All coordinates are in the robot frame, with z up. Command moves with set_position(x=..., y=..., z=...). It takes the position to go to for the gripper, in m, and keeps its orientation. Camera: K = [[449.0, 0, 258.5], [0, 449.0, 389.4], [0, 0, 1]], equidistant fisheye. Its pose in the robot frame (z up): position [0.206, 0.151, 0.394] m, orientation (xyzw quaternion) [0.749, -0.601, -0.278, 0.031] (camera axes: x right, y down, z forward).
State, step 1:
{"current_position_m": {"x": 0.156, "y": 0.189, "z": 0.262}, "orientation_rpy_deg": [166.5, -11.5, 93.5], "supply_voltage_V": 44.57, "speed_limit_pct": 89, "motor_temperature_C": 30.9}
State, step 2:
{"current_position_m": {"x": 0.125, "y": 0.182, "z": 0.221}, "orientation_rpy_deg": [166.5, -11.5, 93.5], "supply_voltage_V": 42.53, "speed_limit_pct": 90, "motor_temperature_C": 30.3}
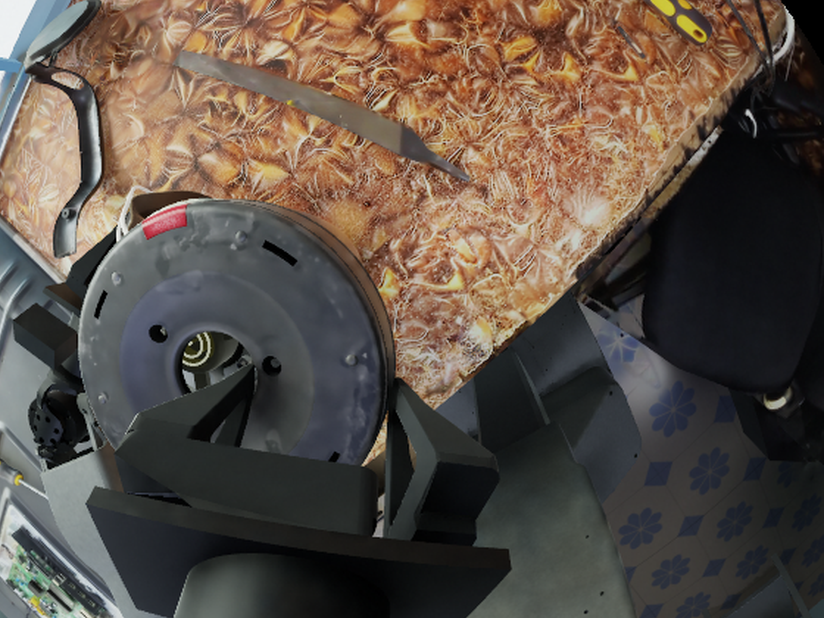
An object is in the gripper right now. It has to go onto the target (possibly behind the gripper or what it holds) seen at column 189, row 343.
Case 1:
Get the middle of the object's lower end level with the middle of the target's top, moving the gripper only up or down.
set_position(x=0.125, y=0.182, z=0.211)

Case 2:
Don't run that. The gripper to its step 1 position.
set_position(x=0.156, y=0.189, z=0.262)
